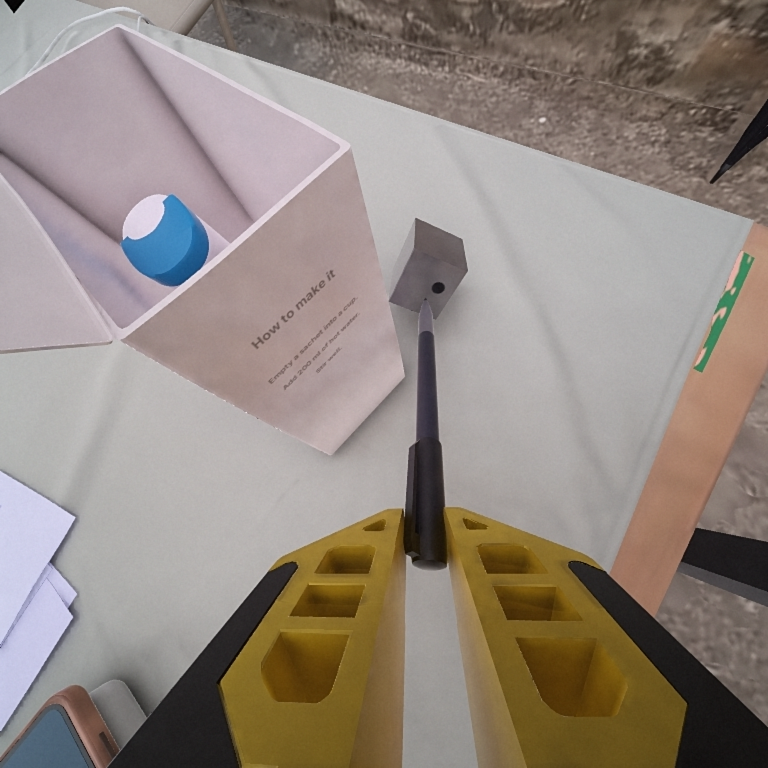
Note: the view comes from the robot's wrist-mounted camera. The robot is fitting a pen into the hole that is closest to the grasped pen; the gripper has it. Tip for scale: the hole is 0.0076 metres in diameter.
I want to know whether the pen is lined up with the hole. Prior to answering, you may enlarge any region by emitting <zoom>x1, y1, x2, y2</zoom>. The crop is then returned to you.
<zoom>370, 250, 470, 350</zoom>
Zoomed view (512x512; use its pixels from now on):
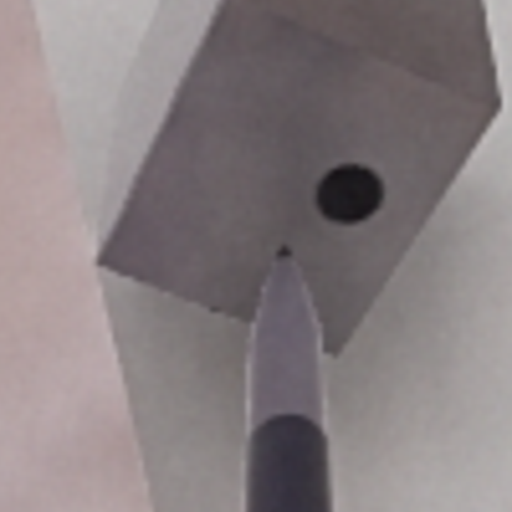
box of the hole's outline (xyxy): [316, 165, 382, 223]
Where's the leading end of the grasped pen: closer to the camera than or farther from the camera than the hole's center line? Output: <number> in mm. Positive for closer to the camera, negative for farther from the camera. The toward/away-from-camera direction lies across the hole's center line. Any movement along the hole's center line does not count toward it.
-5.8
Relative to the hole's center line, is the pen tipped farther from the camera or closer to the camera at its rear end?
closer
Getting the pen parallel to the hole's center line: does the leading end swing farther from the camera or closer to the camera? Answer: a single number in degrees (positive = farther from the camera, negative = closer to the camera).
-5
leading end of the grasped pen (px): (284, 247)
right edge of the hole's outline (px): (382, 192)
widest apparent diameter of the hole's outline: 67 px
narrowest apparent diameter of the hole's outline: 57 px
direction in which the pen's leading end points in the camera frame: [0.09, -0.70, 0.71]
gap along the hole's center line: 1.2 mm
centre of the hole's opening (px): (349, 194)
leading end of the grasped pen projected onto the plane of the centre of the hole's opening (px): (284, 241)
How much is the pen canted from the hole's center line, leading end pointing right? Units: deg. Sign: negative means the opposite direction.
0
